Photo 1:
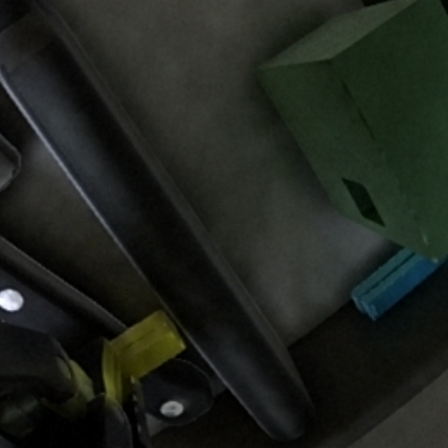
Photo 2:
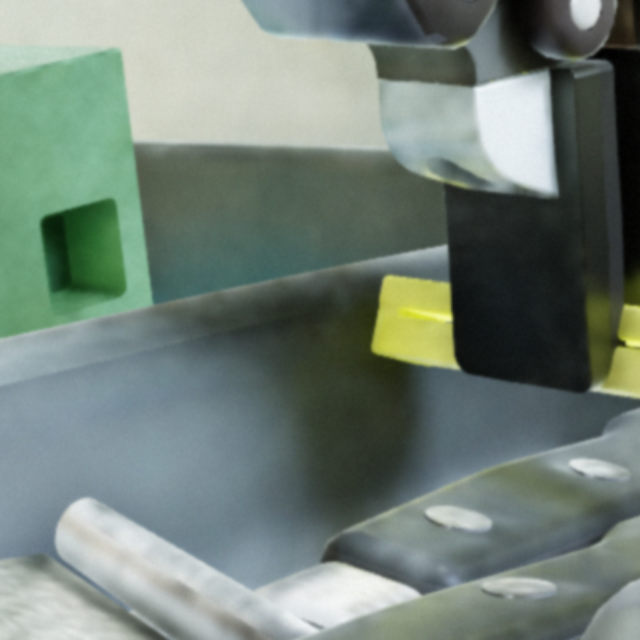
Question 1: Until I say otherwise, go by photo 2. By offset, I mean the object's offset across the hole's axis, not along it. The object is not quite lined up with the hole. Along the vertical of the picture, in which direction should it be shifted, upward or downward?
Upward

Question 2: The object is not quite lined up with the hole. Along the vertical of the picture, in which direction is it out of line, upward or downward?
Downward

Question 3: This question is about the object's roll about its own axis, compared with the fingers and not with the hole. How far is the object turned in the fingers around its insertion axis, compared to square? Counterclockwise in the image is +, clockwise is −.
-23°

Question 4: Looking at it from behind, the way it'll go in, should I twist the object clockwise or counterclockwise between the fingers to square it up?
counterclockwise

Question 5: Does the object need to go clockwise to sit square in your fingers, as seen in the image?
No

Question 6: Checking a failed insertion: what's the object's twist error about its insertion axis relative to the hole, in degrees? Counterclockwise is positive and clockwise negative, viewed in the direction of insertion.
-24°
